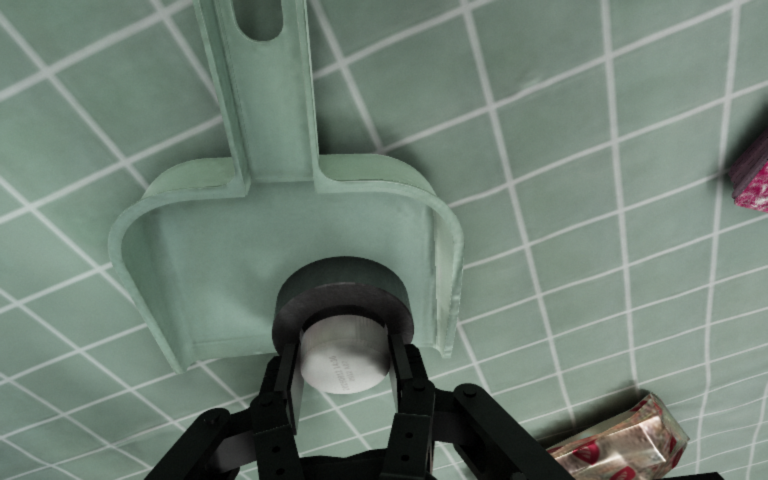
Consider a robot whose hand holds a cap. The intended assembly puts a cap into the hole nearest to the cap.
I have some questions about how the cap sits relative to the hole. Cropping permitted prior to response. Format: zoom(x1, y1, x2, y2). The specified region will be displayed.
zoom(290, 260, 440, 410)
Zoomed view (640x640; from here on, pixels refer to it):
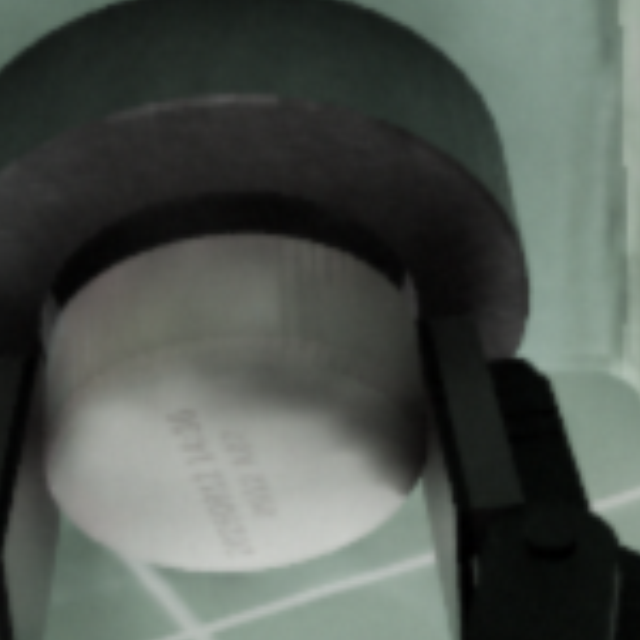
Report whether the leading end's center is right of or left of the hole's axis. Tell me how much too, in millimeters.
Right, 0.3 mm
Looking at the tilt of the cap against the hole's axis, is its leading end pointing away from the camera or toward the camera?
Toward
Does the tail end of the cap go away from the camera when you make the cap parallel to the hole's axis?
No
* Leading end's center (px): [234, 351]
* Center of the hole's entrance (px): [231, 327]
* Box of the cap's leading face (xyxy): [48, 231, 418, 457]
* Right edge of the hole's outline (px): [417, 318]
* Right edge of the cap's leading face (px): [418, 342]
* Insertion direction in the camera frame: [-0.09, -0.58, 0.81]
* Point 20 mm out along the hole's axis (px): [235, 471]
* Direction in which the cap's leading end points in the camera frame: [-0.09, -0.64, 0.76]
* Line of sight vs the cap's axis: 54°
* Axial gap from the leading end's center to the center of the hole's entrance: 3.7 mm
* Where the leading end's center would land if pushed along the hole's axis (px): [234, 326]
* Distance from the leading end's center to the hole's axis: 0.3 mm
